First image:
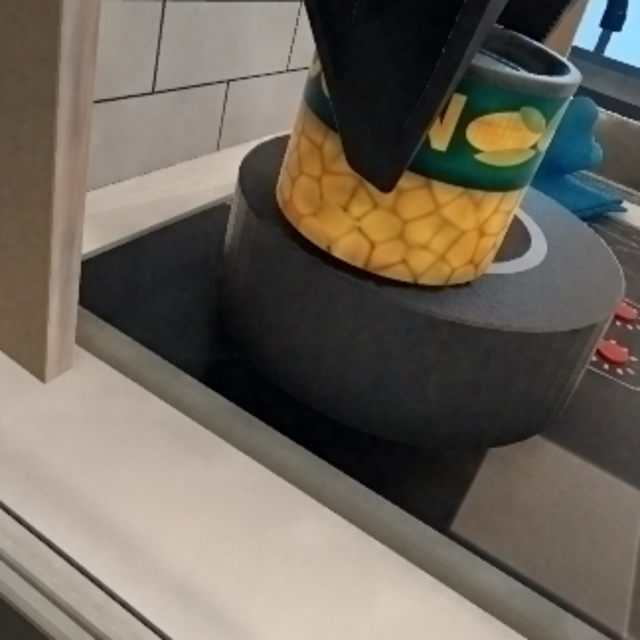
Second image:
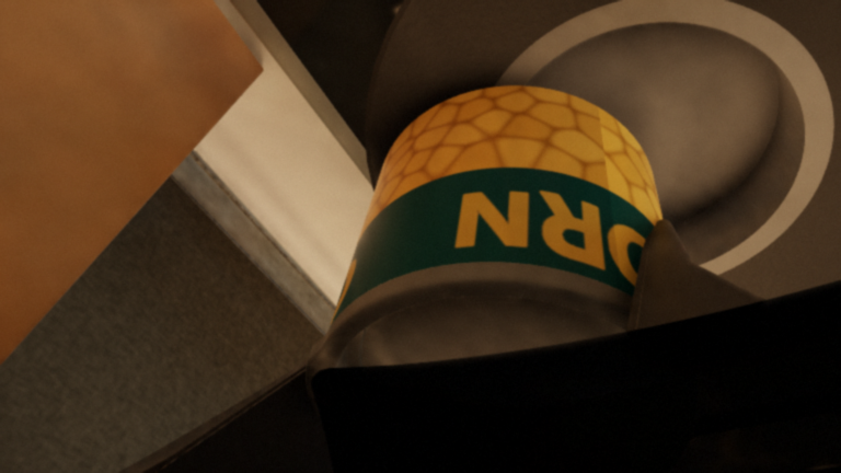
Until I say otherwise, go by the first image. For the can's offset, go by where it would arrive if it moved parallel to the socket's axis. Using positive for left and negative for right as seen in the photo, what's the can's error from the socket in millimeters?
+13 mm
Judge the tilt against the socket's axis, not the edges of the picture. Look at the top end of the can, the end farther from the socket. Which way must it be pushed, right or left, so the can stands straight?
Left
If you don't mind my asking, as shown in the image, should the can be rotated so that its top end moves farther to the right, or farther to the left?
Its top end should move 3° farther to the left.
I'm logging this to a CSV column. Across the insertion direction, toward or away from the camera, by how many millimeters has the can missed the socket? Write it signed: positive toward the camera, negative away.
27
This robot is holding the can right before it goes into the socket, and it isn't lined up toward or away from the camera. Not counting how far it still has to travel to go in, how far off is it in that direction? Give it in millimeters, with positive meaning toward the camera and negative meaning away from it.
+27 mm
